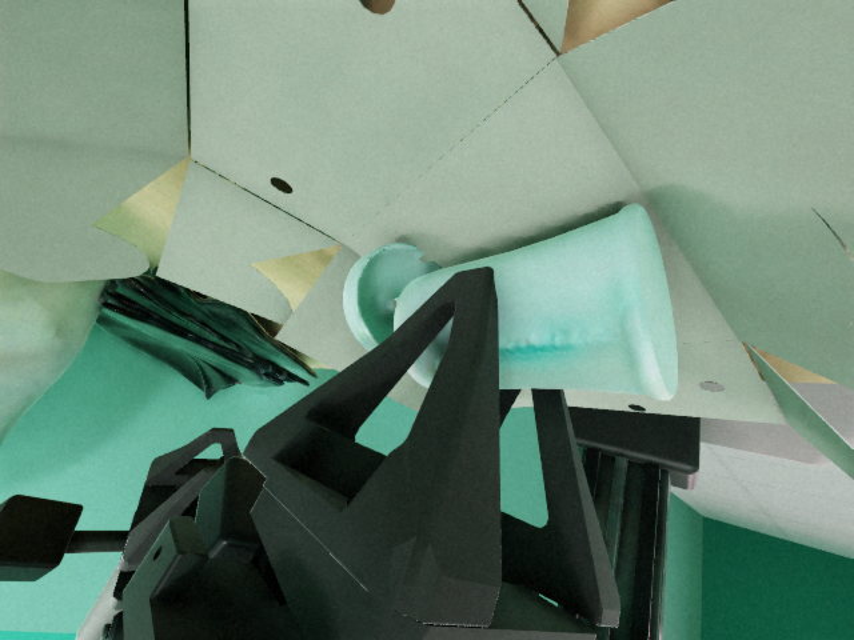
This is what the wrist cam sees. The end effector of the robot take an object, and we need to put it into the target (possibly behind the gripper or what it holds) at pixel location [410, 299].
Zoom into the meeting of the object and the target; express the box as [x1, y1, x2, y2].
[200, 50, 720, 570]
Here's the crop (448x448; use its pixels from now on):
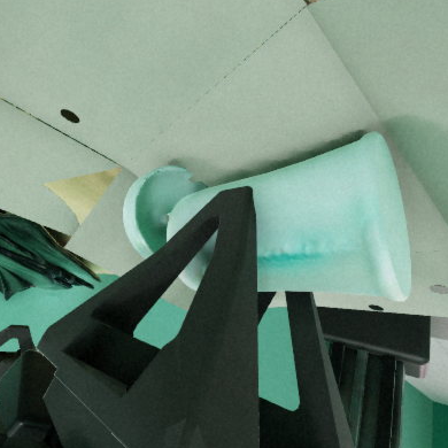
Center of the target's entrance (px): (180, 214)
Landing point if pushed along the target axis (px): (191, 243)
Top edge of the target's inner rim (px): (169, 167)
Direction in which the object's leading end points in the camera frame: [-0.73, 0.13, 0.67]
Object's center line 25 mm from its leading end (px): (248, 235)
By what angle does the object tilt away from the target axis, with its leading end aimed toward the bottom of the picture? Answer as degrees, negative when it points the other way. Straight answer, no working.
-2
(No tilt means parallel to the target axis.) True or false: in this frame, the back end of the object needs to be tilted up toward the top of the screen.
True
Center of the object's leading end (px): (203, 241)
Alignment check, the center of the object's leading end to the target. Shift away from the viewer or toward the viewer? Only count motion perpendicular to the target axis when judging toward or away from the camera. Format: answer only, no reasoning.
Toward
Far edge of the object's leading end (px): (230, 232)
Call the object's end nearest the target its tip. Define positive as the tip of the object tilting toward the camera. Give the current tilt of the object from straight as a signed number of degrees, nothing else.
11
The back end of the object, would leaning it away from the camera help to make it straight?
No
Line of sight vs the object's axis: 49°
